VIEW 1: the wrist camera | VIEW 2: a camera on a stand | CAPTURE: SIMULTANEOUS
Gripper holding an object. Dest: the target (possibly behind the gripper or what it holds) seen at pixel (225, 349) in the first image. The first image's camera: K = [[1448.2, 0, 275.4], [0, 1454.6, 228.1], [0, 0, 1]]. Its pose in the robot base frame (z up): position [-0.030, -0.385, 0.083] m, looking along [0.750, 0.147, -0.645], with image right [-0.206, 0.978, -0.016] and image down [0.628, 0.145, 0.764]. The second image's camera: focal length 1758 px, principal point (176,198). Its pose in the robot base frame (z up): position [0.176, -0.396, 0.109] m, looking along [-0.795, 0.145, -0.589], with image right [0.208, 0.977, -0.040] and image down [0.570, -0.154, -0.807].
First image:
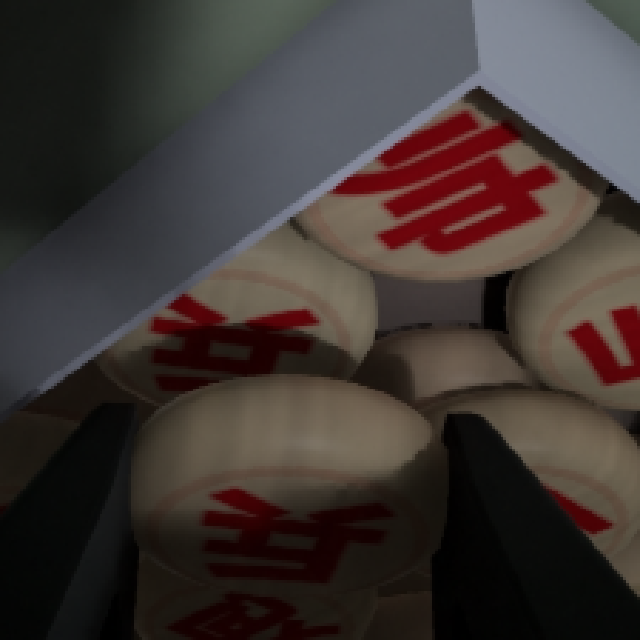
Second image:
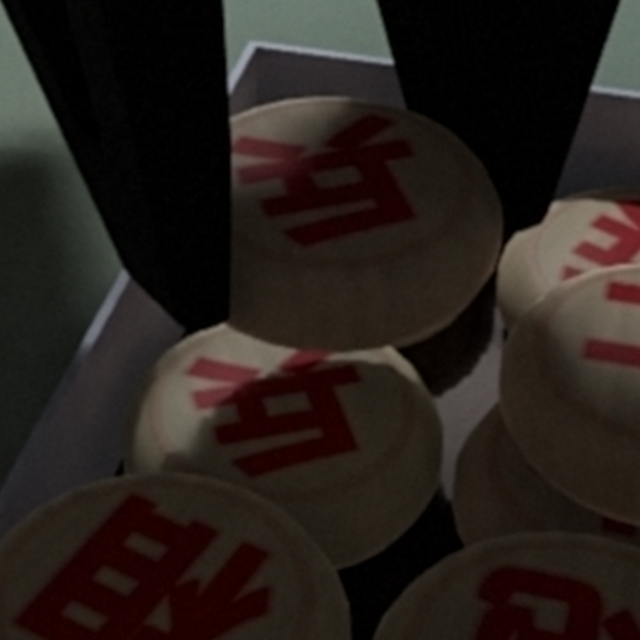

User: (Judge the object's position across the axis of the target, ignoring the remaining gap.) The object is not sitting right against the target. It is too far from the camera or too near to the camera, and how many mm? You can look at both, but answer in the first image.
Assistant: Too near to the camera, by 2.6 mm.
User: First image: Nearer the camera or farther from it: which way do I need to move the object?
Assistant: Farther from it.
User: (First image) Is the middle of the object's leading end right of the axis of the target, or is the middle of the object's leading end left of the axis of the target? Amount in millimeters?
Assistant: right, 5.6 mm
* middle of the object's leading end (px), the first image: (288,448)
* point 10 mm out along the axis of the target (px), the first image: (220,448)
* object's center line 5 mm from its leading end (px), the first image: (287,504)
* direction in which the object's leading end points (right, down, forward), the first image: [0.02, -0.78, 0.63]
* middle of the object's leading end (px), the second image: (329,258)
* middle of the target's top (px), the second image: (281,403)
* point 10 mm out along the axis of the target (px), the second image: (280,310)
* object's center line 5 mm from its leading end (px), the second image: (330,208)
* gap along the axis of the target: 11.5 mm
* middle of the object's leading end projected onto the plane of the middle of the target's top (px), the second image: (328,365)
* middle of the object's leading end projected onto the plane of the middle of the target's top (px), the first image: (290,333)
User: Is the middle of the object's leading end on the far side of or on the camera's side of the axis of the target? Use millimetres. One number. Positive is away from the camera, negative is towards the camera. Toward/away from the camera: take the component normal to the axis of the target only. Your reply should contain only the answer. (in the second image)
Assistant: 4.8
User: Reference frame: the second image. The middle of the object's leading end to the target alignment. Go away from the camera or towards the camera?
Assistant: towards
